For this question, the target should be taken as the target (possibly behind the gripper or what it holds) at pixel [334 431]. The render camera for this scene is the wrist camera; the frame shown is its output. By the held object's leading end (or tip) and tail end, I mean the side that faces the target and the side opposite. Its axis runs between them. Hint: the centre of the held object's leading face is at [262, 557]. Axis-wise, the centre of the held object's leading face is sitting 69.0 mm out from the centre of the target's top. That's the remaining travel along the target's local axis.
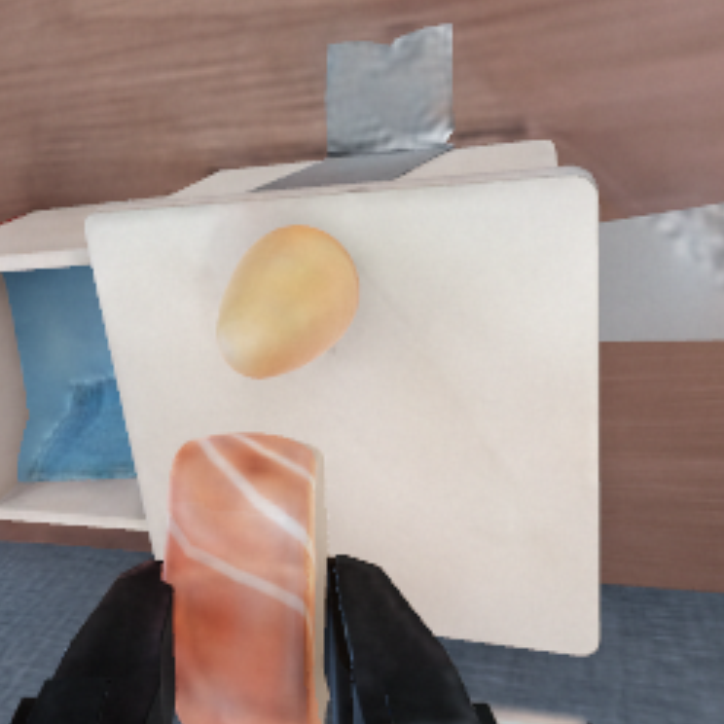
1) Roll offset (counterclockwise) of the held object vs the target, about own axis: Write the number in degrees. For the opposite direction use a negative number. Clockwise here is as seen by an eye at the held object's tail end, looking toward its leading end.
-1
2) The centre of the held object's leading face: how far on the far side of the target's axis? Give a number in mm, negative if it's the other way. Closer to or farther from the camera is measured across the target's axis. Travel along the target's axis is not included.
-7.9
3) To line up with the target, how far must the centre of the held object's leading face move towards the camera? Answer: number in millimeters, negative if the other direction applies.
-7.9
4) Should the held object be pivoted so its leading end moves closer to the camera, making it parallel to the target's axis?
yes
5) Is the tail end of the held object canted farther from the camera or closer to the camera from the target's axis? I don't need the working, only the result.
closer
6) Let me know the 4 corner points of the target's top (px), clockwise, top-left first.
[77, 212], [599, 170], [603, 662], [161, 600]
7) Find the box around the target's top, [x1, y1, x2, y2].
[77, 170, 603, 662]
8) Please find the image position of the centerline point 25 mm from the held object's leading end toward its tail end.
[232, 607]
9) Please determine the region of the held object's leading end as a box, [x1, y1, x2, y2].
[193, 435, 335, 684]
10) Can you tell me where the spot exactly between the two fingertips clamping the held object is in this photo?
[251, 613]
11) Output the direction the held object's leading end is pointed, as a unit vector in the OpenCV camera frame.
[0.25, -0.02, 0.97]
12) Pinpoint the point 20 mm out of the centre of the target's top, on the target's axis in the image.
[317, 467]
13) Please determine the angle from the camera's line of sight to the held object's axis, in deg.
24°
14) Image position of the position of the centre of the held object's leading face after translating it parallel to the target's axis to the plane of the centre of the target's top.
[337, 407]
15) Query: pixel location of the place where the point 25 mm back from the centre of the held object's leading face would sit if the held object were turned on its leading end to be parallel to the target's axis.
[219, 643]
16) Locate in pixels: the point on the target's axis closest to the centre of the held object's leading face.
[260, 587]
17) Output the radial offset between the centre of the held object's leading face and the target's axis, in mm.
8.3 mm
